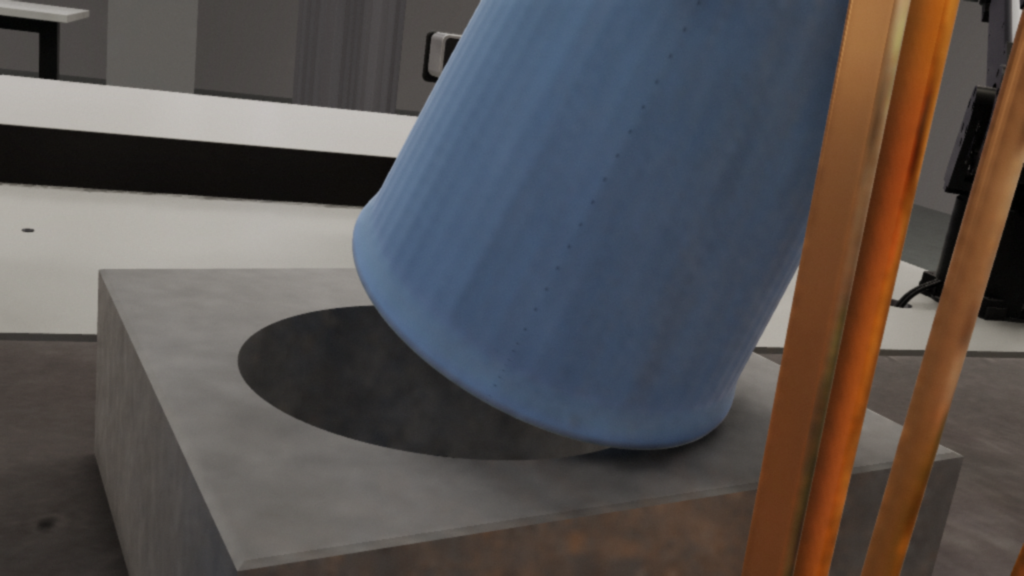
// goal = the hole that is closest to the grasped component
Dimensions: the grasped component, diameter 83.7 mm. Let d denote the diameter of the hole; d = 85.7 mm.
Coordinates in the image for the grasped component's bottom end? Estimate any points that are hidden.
[548, 300]
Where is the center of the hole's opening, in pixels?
[453, 367]
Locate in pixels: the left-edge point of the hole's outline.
[247, 339]
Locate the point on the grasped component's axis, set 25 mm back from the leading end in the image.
[602, 199]
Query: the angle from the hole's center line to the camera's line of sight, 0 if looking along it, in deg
70°
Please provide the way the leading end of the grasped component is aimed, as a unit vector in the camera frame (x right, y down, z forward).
[-0.39, 0.78, 0.49]
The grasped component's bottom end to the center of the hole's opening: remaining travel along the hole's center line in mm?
16 mm
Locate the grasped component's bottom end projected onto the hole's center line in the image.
[462, 292]
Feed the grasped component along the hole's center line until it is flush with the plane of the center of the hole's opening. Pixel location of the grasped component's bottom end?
[537, 375]
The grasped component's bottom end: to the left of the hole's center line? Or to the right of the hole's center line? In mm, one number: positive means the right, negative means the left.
17
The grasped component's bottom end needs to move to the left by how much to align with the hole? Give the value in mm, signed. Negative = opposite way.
17
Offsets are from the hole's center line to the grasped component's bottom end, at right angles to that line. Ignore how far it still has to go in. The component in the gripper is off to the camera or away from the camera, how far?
Away from the camera, 2 mm.
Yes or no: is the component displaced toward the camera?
No
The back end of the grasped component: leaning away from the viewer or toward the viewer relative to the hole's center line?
toward
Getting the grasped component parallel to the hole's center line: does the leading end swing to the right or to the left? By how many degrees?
right, 16°
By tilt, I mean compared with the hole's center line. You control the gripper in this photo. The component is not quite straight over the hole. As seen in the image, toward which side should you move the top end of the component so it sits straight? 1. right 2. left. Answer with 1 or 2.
2
